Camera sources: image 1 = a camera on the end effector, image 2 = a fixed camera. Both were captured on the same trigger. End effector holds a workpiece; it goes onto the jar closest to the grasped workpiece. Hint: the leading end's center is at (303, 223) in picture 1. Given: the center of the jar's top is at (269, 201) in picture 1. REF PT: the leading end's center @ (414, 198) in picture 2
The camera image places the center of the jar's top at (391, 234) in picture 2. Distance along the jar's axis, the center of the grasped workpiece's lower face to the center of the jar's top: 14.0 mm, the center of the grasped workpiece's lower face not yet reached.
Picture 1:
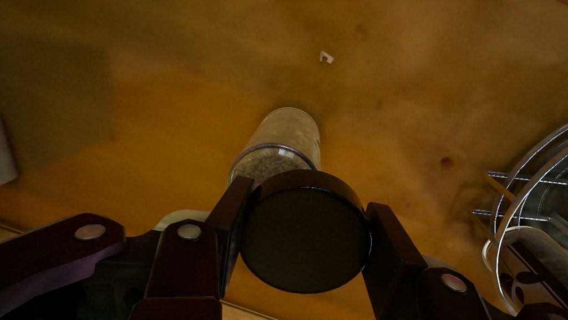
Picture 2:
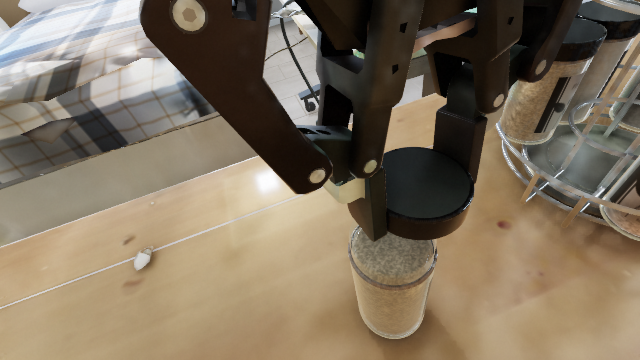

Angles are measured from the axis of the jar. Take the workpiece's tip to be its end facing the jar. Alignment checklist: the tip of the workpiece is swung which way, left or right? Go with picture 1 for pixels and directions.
left
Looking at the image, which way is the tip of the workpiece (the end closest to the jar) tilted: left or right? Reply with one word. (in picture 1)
left
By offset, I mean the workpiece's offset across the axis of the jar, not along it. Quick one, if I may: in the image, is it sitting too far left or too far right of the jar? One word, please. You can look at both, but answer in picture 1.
right
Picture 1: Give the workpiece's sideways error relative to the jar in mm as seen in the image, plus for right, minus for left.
+14.6 mm
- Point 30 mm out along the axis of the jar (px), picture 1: (255, 249)
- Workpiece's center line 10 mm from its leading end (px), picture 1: (303, 241)
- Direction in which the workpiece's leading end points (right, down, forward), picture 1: [0.06, -0.40, 0.91]
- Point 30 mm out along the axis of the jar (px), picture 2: (391, 193)
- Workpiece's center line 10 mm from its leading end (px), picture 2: (416, 183)
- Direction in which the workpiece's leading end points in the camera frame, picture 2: [0.12, 0.70, 0.71]
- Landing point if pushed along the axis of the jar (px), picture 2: (412, 216)
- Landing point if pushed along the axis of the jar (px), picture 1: (305, 203)
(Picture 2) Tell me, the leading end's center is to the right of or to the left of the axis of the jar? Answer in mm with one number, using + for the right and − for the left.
9.2
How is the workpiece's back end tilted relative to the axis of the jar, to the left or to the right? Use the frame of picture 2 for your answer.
Right
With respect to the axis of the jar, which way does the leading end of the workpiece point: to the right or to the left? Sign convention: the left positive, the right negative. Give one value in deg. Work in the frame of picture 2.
2
